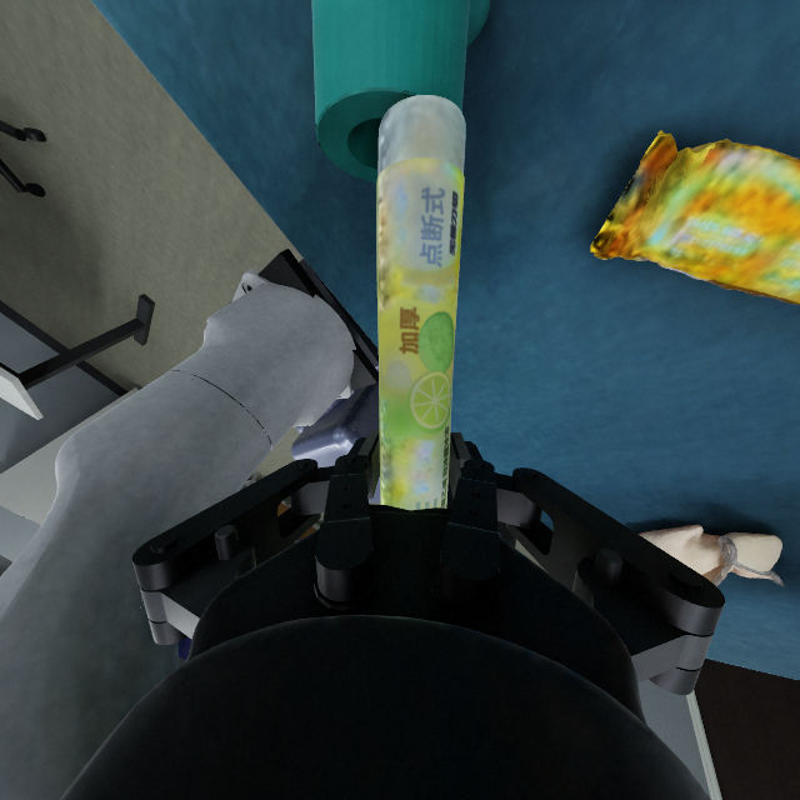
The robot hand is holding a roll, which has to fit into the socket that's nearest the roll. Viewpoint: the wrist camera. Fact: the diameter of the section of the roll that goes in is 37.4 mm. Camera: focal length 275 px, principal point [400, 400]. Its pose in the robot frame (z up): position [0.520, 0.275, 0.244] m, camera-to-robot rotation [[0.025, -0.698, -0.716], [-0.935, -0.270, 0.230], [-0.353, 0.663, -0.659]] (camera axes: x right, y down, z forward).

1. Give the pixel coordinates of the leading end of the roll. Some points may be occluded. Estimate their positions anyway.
[422, 127]
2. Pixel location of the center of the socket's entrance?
[388, 148]
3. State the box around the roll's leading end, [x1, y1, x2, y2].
[379, 92, 465, 153]
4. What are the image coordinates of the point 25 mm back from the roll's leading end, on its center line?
[420, 197]
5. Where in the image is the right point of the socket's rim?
[429, 150]
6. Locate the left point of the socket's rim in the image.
[347, 146]
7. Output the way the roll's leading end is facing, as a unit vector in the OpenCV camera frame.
[0.01, -0.97, -0.25]
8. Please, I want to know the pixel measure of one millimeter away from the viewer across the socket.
1.4
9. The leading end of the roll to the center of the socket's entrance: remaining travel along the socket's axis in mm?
2 mm
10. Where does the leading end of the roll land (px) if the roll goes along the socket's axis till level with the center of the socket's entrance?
[422, 122]
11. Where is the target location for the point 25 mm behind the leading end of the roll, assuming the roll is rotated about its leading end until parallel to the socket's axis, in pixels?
[419, 197]
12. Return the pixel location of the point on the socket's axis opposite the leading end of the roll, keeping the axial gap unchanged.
[388, 153]
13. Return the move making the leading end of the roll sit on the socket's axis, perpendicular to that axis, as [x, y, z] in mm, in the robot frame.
[-9.2, 18.7, -9.3]
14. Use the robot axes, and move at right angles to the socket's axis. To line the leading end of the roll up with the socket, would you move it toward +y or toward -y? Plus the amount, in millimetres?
19 mm +y
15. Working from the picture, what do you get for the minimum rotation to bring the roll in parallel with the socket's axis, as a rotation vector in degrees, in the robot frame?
[-1, 1, -1]
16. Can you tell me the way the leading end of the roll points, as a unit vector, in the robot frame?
[0.85, 0.20, -0.48]
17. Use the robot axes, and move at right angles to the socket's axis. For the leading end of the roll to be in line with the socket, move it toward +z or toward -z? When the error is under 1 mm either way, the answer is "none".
-z
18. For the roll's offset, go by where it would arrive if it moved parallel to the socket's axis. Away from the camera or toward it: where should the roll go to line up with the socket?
Away from it
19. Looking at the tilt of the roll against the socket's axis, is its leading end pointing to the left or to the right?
Left
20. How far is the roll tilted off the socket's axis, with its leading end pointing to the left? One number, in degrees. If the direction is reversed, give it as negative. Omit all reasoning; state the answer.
2
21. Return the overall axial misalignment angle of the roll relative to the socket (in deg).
2
